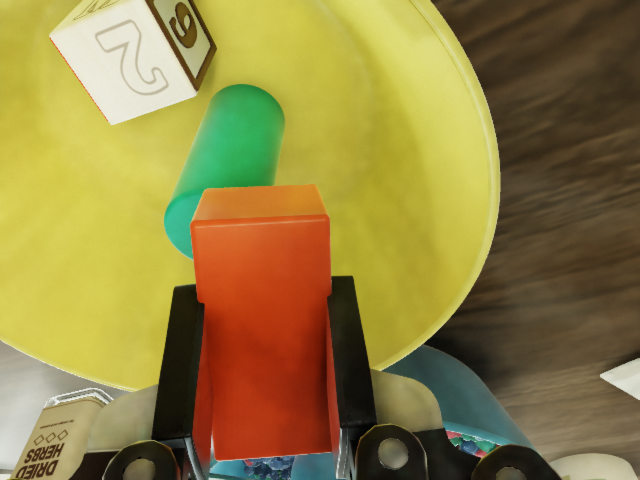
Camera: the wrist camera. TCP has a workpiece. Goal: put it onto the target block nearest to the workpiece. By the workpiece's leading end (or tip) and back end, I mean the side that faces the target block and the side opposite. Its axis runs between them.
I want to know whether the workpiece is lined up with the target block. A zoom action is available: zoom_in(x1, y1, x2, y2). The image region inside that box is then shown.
zoom_in(80, 110, 420, 450)
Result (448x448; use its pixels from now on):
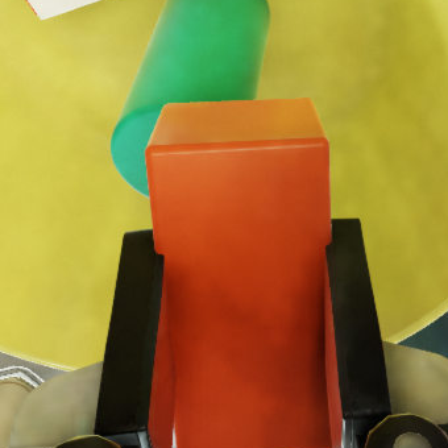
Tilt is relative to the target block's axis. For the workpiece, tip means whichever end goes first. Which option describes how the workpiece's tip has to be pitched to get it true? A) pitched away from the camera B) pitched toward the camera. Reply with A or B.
B
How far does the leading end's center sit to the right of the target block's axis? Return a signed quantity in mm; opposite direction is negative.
18.0
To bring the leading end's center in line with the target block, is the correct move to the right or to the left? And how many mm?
Left, 18.0 mm
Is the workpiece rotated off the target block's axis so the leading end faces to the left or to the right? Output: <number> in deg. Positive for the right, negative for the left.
-2.0
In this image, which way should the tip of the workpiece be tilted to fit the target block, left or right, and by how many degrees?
Right, 2.0 degrees
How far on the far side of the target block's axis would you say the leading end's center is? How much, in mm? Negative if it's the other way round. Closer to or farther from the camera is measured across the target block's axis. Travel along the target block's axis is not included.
5.3
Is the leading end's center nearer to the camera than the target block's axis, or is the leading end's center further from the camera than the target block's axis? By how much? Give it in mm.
Further, 5.3 mm
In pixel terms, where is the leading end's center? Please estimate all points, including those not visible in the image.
[246, 241]
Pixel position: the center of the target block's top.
[176, 160]
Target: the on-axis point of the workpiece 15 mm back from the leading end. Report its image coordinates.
[246, 274]
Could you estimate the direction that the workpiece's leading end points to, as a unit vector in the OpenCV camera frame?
[-0.09, -0.32, 0.94]
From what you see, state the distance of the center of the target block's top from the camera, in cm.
15.8 cm
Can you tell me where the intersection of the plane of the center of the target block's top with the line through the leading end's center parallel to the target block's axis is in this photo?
[254, 197]
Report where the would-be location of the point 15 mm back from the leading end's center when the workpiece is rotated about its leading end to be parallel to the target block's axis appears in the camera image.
[236, 299]
